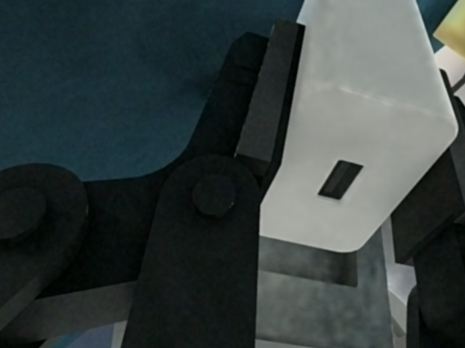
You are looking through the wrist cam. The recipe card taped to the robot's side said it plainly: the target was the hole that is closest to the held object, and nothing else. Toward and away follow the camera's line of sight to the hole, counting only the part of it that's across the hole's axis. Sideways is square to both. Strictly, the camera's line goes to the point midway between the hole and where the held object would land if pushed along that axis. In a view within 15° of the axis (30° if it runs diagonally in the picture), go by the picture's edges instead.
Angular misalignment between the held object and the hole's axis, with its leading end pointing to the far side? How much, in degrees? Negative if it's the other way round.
+1
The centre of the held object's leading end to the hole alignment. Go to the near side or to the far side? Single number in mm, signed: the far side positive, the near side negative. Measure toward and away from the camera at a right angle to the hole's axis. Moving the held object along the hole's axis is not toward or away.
+5.5
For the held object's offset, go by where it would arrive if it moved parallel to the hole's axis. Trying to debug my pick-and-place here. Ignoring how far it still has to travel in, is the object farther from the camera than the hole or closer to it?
Closer
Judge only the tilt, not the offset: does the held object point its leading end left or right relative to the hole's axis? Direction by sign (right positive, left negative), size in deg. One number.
-1
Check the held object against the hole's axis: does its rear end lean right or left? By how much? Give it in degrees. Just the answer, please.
Right, 1°
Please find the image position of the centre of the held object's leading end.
(307, 153)
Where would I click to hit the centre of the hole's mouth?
(308, 185)
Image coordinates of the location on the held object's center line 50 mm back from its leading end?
(380, 17)
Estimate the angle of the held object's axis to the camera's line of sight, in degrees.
39°
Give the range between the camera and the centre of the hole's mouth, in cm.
13.1 cm
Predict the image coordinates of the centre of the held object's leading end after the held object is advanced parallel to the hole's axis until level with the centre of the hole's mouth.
(287, 190)
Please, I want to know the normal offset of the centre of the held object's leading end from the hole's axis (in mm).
7.3 mm
